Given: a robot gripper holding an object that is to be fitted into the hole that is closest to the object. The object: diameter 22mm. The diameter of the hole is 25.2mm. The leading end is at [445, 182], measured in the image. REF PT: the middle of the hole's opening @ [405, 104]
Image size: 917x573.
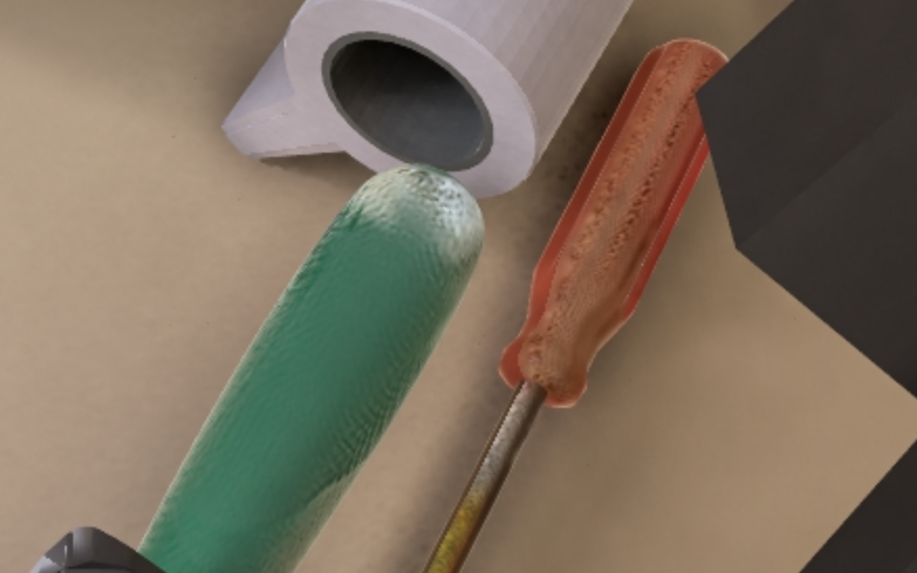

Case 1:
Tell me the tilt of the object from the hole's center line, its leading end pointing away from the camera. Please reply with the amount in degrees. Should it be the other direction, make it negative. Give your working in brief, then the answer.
Leading end at [445, 182]
50 mm back along its center line: [269, 470]
If it were straight, that would be at [272, 463]
The difference has a component of 8.9 px farther from the camera
At about 2.54 px/mm, that's 8.9 / 2.54 = 3.5 mm
Its tail end leans asin(3.5 / 50) = 4° that way, so its leading end points closer to the camera
=> -4
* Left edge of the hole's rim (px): [331, 59]
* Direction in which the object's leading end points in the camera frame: [0.53, -0.80, 0.30]
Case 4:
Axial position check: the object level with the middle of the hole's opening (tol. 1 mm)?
No
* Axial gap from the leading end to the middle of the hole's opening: 7.7 mm
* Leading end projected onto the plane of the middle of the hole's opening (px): [469, 143]
